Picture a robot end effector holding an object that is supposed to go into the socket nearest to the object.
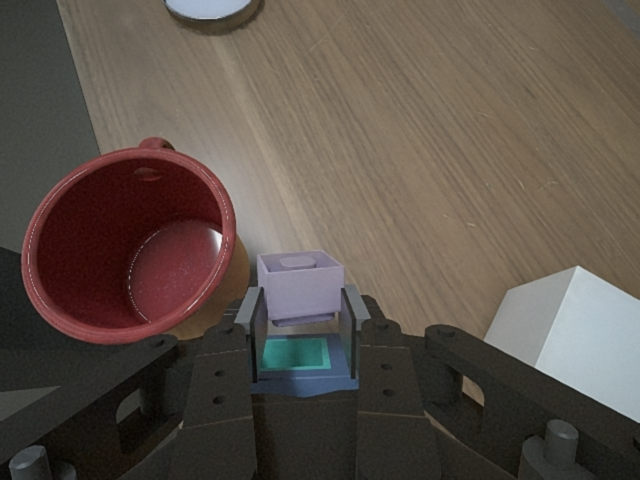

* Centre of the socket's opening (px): (288, 352)
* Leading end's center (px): (299, 311)
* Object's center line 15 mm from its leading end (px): (298, 279)
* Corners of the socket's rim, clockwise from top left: (258, 341), (320, 339), (323, 365), (248, 368)
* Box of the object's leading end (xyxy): [265, 298, 337, 328]
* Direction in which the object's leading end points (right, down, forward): [0.01, 0.98, 0.20]
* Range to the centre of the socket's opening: 18.0 cm
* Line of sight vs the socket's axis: 69°
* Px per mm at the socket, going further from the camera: 0.8
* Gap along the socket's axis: 23 mm
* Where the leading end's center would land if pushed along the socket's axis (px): (300, 362)
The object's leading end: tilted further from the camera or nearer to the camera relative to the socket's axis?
Further
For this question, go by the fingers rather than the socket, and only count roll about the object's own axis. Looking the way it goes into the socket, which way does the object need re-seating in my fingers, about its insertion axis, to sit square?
Clockwise
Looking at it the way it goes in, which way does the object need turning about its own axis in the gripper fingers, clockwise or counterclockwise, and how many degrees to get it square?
13° clockwise
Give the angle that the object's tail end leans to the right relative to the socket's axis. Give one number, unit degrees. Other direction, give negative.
0
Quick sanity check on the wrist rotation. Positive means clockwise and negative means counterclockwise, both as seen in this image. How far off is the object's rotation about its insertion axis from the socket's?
-14°
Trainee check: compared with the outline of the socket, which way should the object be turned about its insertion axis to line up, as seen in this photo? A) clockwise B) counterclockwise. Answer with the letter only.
A
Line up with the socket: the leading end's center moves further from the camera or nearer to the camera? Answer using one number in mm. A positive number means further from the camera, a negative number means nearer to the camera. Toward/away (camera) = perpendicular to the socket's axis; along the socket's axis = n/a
12
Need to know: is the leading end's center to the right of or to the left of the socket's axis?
Right
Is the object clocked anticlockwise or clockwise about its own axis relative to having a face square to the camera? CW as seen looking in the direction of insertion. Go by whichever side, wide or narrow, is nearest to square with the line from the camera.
Anticlockwise
